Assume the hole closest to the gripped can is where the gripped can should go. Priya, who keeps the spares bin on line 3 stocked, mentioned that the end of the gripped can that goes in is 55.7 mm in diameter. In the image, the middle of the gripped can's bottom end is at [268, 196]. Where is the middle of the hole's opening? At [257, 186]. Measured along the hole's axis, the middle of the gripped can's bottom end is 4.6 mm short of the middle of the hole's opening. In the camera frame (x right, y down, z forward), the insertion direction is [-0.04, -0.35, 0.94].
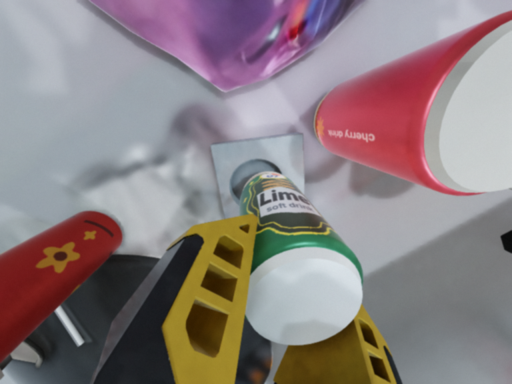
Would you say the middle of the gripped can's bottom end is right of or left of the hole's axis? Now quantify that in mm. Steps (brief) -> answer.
Leading end at [268, 196], hole at [257, 186]
Gap along the axis ≈ 4.6 mm
Pushed straight in, it lands at [267, 194]
Its miss has a component of 8.3 px right
Scale that way ≈ 0.97 px/mm
Offset = 8.3 / 0.97 = 8.6 mm
Answer: right, 8.6 mm
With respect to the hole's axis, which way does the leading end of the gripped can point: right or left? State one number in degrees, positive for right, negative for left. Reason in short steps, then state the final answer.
Leading end at [268, 196]
50 mm back along its center line: [276, 220]
If it were straight, that would be at [274, 220]
The difference has a component of 1.3 px right
At about 1.31 px/mm, that's 1.3 / 1.31 = 1.0 mm
Its back end leans asin(1.0 / 50) = 1° that way, so its leading end points left
Answer: -1
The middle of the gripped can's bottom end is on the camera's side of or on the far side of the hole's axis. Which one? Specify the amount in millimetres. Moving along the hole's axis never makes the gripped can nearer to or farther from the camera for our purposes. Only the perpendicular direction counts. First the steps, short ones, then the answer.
Leading end at [268, 196], hole at [257, 186]
Gap along the axis ≈ 4.6 mm
Pushed straight in, it lands at [267, 194]
Its miss has a component of 10.2 px away from the camera
Scale that way ≈ 0.91 px/mm
Offset = 10.2 / 0.91 = 11.2 mm
Answer: far side, 11.2 mm
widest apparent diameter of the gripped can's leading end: 52 px
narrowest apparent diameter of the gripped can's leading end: 48 px
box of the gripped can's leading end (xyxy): [242, 171, 293, 219]
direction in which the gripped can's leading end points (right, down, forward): [-0.06, -0.34, 0.94]
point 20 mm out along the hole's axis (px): [258, 193]
